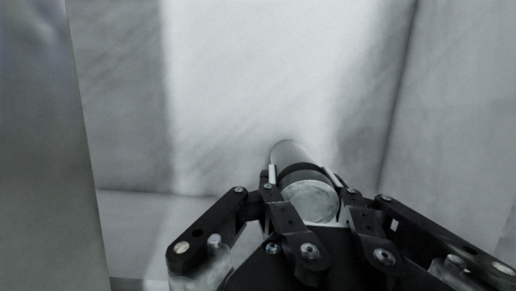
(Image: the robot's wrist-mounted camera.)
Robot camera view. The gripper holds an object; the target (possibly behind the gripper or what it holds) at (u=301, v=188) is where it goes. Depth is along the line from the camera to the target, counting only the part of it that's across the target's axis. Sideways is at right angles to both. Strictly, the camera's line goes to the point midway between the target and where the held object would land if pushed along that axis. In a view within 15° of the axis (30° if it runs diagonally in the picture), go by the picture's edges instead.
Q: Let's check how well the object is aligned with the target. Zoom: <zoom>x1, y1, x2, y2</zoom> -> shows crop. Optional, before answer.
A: <zoom>250, 140, 370, 260</zoom>
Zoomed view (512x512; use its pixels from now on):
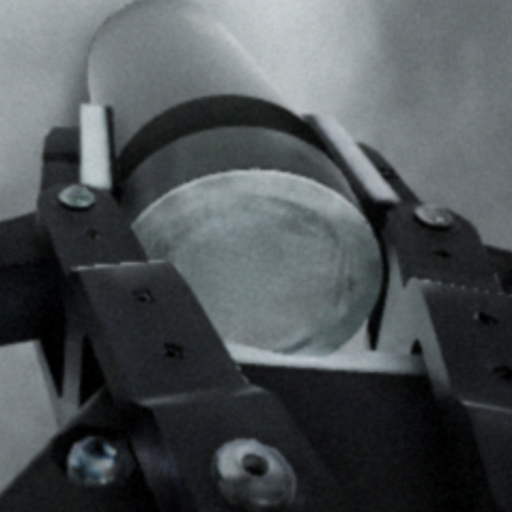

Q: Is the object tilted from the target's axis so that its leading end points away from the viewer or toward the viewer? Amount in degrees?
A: 9° toward

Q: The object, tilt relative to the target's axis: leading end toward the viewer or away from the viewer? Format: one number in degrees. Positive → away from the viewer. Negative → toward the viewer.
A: -9

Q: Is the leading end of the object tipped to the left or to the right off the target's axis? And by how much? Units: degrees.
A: 6° right

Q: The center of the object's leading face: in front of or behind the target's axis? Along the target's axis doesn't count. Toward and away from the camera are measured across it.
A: behind

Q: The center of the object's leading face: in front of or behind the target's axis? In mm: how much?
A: 2.3 mm behind

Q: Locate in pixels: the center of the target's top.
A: [221, 205]

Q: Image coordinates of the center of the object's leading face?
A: [231, 230]

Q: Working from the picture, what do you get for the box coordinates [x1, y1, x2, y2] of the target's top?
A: [104, 94, 340, 310]

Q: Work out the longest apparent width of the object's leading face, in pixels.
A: 248

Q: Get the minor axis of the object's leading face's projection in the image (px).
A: 195

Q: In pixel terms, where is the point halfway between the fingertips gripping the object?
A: [199, 148]

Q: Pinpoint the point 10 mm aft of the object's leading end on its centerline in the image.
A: [241, 271]

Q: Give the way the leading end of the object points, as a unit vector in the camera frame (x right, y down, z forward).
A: [0.06, -0.40, 0.92]

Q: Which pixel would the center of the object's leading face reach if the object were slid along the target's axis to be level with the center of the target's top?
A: [225, 217]

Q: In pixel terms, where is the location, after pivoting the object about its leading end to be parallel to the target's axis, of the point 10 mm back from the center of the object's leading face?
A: [244, 261]

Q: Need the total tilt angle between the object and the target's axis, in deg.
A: 11
